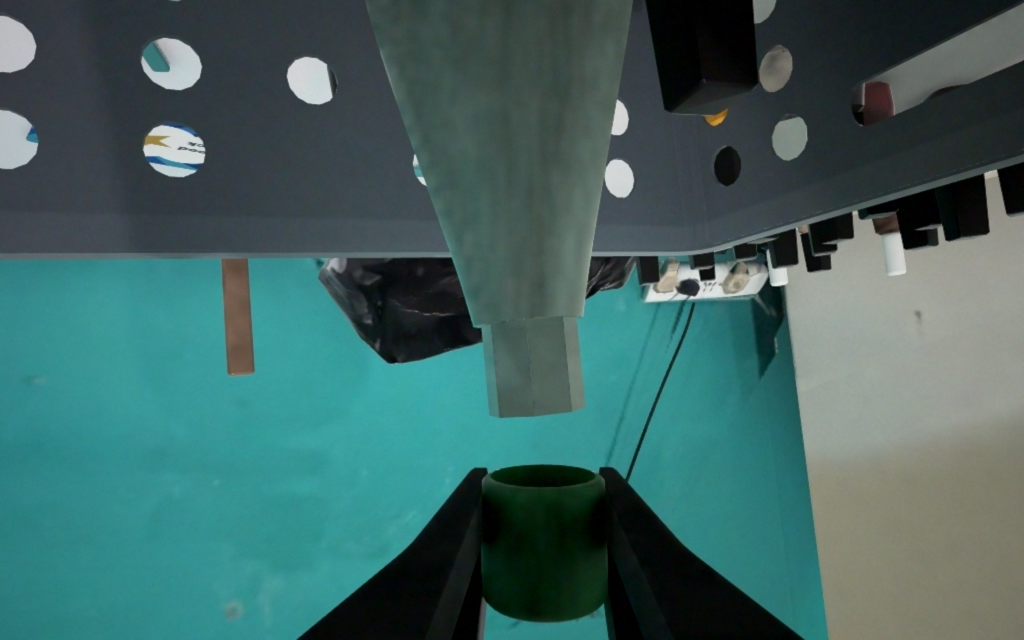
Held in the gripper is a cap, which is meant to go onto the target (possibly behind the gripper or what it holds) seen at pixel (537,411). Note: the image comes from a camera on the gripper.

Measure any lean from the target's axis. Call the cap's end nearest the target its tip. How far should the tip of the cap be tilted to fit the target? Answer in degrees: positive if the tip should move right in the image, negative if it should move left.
-5°

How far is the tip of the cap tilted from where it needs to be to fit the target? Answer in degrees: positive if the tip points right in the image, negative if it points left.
+5°

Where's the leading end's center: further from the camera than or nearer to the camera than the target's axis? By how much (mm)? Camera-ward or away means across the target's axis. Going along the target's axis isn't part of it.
0.6 mm nearer

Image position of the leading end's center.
(542, 474)

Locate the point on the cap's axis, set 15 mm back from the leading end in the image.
(544, 557)

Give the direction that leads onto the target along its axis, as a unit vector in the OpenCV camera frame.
[-0.09, -0.99, 0.07]

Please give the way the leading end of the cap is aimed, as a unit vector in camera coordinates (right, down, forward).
[-0.01, -1.00, 0.06]

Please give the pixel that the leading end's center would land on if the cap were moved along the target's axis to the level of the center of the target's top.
(536, 411)

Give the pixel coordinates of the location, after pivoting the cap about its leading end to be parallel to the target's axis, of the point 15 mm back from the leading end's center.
(550, 557)

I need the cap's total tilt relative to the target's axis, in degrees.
5
